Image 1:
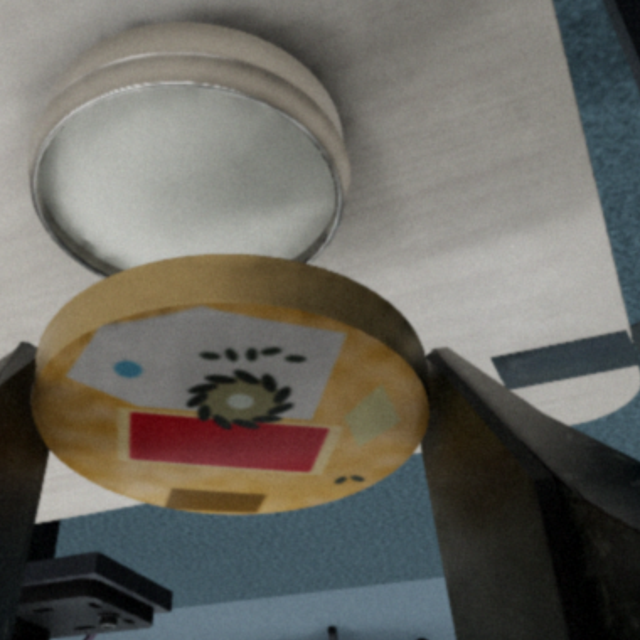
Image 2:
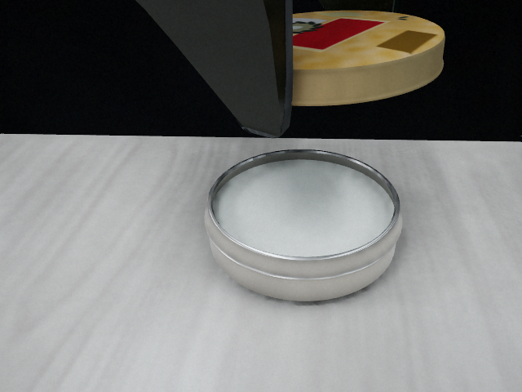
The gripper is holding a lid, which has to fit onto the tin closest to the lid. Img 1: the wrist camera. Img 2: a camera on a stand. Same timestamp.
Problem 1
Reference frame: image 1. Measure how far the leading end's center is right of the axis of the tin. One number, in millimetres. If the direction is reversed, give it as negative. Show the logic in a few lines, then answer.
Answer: Leading end at (230, 385), tin at (187, 208)
Gap along the axis ≈ 42.9 mm
Pushed straight on, it lands at (236, 211)
Its miss has a component of 49.8 px right
Scale that way ≈ 4.69 px/mm
Offset = 49.8 / 4.69 = 10.6 mm
=> 10.6
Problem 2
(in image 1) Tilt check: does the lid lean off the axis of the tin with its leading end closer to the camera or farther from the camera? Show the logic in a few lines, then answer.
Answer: If it were straight, the lid would be seen about 59° from end-on
It's seen about 56° from end-on
Its rear end leans 59 - 56 = 3° closer to the camera, so its leading end points farther from the camera
=> farther
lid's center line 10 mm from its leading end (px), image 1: (229, 432)
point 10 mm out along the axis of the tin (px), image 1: (183, 244)
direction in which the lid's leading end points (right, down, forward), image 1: [0.03, -0.78, 0.63]
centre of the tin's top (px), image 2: (302, 194)
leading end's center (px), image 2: (322, 64)
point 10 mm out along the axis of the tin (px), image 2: (302, 170)
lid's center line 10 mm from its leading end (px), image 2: (322, 31)
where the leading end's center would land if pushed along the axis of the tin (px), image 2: (317, 180)
